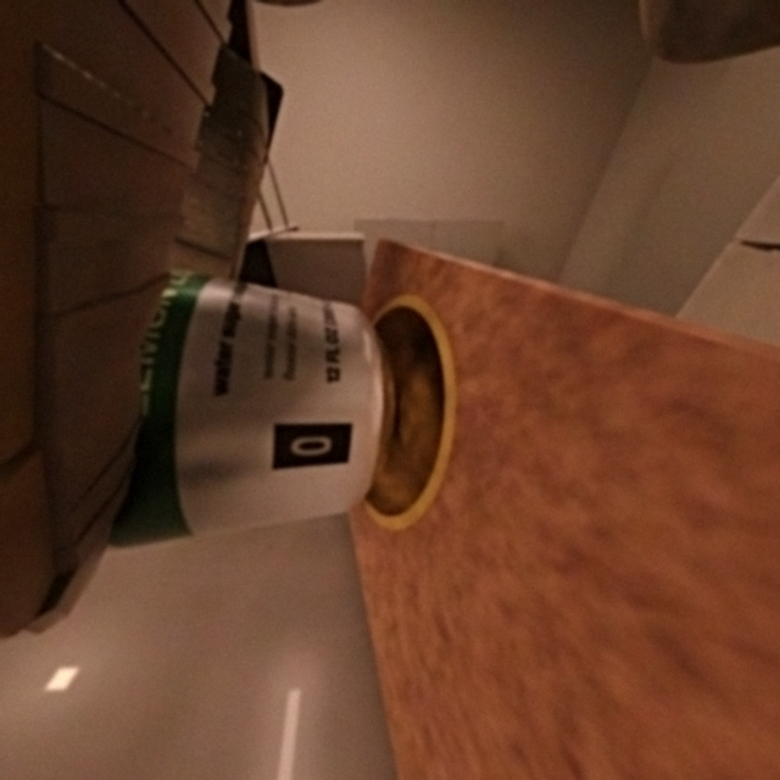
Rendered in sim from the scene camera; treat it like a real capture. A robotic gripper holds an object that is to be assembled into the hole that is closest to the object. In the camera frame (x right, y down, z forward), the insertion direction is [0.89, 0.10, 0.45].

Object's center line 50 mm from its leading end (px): [184, 399]
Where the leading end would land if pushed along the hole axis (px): [375, 407]
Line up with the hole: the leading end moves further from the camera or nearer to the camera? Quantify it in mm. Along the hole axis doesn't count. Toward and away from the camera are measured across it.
Nearer, 3.5 mm
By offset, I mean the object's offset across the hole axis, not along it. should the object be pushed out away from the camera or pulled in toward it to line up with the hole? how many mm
pulled in toward the camera, 3.5 mm
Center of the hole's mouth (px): [379, 406]
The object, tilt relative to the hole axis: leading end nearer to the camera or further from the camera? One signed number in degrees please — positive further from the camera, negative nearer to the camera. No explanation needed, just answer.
-1
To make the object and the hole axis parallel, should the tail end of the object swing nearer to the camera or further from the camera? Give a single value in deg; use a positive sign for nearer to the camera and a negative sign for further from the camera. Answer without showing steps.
+1
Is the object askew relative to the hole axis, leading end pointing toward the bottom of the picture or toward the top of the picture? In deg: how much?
Up, 1 degree
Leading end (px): [365, 406]
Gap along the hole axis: 3.8 mm
